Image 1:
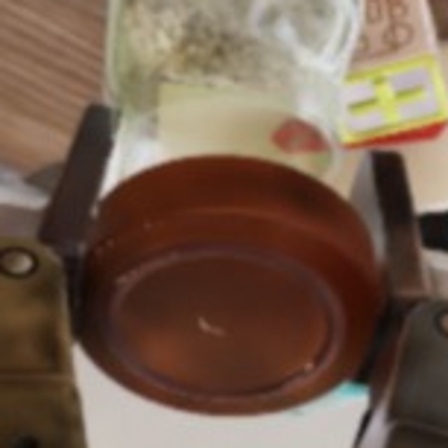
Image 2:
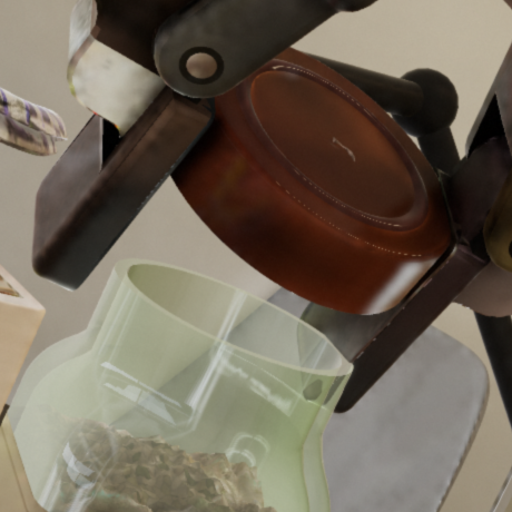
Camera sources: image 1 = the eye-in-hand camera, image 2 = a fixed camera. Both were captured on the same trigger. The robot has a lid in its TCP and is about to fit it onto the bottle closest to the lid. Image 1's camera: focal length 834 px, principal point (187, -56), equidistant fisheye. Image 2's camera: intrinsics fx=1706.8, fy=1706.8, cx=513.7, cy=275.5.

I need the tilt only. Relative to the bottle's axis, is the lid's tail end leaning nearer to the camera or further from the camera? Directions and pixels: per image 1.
nearer

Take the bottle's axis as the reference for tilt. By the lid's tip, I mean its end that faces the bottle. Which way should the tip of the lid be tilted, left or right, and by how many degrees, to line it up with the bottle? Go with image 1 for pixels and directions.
Left, 3 degrees

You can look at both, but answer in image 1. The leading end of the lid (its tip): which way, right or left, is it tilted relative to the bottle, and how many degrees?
Right, 3°

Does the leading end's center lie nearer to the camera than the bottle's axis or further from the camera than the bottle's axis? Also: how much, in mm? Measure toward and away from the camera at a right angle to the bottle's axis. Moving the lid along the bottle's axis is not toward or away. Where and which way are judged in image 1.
further, 1 mm

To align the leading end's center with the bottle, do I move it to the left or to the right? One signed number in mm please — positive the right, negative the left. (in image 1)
0
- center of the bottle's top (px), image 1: (225, 162)
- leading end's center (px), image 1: (226, 271)
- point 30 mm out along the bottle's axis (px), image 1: (225, 337)
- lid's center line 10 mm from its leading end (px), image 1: (223, 318)
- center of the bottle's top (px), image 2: (236, 315)
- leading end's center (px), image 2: (286, 199)
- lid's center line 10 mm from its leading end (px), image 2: (325, 152)
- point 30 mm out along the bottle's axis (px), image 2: (319, 134)
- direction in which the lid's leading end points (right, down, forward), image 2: [-0.63, 0.66, 0.41]
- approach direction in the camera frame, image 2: [-0.43, 0.89, 0.13]
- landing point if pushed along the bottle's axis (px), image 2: (233, 314)
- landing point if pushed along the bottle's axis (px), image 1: (227, 163)
